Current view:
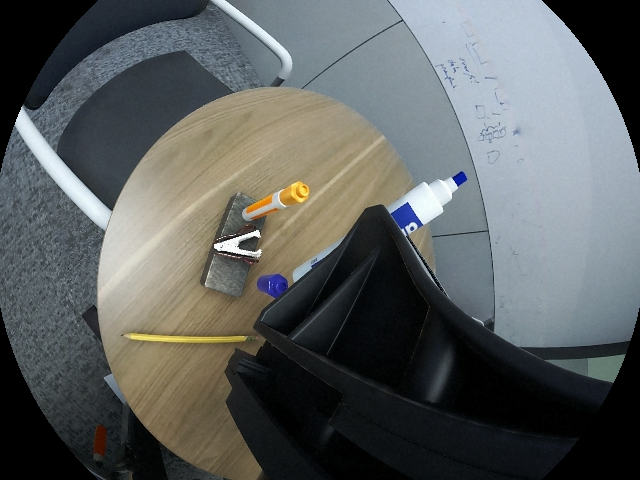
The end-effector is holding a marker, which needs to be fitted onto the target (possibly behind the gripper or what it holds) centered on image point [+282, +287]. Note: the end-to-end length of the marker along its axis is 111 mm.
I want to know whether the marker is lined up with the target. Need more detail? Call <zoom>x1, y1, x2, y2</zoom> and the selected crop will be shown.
<zoom>240, 210, 340, 310</zoom>
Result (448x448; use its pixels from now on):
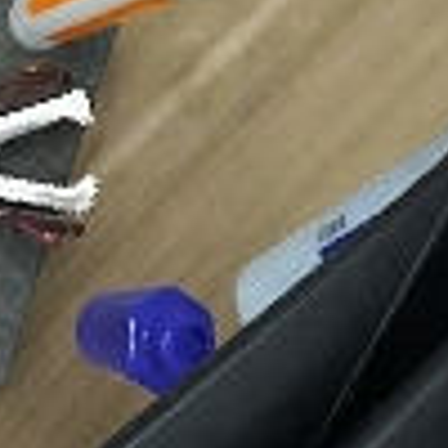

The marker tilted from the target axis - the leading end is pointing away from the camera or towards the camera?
Towards

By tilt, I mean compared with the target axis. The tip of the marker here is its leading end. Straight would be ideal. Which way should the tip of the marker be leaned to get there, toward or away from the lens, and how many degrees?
Away from the lens, 8.1°

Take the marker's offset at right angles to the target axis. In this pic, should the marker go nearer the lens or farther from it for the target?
Farther

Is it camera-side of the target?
Yes.

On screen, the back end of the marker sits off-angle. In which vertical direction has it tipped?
Up

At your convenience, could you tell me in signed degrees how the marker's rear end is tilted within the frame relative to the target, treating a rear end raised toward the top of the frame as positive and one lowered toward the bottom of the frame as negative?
+28.6°
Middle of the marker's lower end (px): (281, 317)
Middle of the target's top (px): (190, 345)
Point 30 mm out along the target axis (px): (299, 363)
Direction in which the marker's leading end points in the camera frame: [-0.72, 0.51, 0.47]
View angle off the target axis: 32.1°
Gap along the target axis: 30.5 mm
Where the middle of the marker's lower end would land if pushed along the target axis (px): (171, 306)
